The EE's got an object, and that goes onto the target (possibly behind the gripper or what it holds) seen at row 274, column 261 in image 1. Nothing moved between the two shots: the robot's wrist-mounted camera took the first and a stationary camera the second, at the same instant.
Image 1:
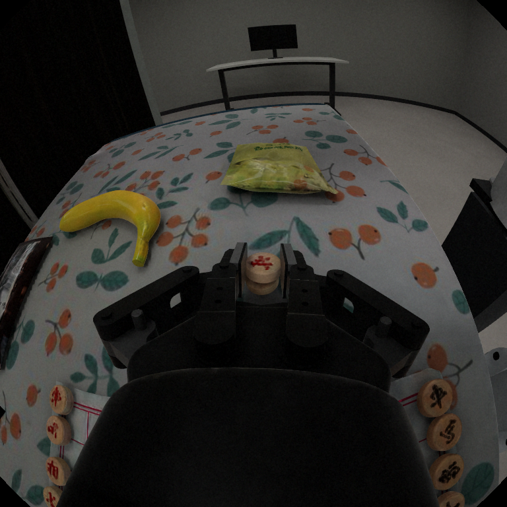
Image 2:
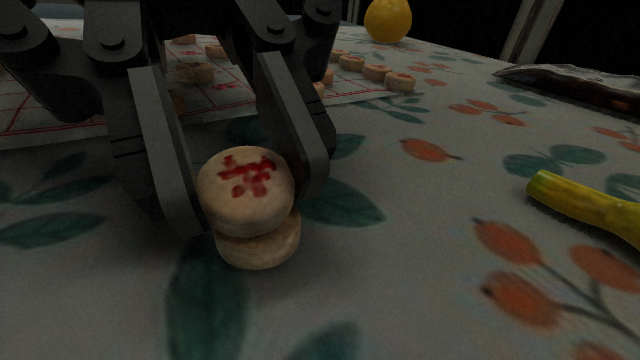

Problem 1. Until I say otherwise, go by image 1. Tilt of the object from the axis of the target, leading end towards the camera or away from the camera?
towards
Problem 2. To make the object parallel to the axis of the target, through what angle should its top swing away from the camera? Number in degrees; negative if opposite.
-15
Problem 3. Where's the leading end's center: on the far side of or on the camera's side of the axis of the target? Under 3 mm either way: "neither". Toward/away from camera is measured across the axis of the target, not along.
neither
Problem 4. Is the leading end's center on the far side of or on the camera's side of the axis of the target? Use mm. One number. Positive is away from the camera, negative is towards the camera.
-2.3
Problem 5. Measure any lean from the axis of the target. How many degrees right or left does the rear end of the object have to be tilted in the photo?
8° left.
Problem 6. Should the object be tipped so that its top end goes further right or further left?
left
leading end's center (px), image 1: (263, 272)
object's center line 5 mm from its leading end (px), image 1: (263, 266)
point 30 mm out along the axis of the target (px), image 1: (256, 247)
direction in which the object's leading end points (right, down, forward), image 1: [0.01, 0.83, 0.56]
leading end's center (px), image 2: (249, 199)
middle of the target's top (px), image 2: (258, 216)
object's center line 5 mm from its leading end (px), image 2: (247, 188)
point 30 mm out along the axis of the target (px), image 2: (253, 117)
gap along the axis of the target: 5.1 mm
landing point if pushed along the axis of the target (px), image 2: (250, 212)
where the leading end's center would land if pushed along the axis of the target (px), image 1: (263, 276)
